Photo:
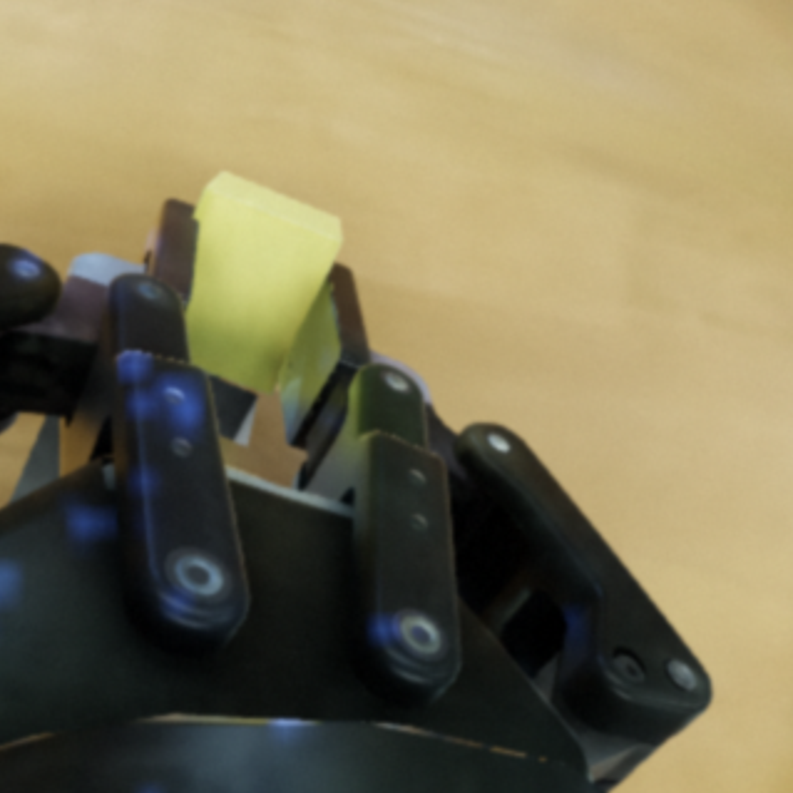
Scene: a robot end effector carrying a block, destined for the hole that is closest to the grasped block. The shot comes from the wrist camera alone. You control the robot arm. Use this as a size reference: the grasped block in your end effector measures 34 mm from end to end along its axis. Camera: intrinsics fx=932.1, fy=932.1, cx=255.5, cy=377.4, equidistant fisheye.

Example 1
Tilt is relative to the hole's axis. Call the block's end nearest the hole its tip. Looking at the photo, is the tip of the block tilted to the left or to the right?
To the right.
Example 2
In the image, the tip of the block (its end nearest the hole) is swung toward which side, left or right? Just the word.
right
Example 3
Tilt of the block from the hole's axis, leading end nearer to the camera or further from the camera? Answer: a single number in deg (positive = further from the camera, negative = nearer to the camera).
-1
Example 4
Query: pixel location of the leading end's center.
(214, 352)
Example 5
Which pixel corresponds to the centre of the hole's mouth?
(190, 392)
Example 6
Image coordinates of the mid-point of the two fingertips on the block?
(241, 273)
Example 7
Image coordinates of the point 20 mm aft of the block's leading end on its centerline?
(251, 265)
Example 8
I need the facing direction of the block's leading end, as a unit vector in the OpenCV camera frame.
[-0.39, 0.87, 0.32]
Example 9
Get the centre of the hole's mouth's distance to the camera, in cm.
19.8 cm
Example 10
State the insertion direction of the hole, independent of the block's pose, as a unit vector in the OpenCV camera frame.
[-0.45, 0.83, 0.33]
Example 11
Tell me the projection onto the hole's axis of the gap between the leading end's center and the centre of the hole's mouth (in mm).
11
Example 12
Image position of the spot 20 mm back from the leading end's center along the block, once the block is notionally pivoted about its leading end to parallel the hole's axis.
(257, 268)
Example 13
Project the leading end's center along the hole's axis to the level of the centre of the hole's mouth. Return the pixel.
(191, 396)
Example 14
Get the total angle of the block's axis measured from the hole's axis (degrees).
4
